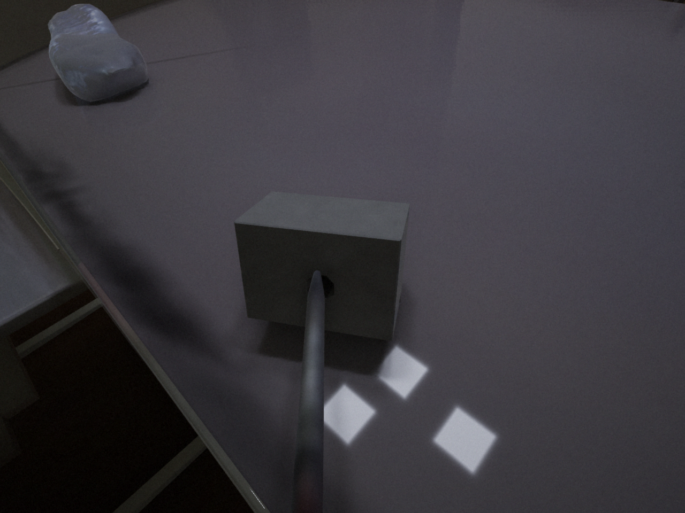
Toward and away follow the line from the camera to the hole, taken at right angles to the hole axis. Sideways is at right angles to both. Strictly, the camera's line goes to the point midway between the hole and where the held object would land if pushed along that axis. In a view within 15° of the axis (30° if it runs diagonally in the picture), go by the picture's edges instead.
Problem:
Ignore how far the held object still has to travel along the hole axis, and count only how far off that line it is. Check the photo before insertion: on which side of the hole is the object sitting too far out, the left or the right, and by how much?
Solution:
The left, 4.0 mm
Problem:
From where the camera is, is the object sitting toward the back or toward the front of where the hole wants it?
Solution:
front
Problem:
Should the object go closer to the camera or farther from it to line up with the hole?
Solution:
Farther
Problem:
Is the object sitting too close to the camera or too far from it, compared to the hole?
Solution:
Too close
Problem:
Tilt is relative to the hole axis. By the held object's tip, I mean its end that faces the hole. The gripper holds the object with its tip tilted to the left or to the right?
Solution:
The tip is tilted to the left.
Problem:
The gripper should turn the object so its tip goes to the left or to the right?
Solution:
So the tip goes to the right.
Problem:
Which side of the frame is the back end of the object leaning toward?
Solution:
Right
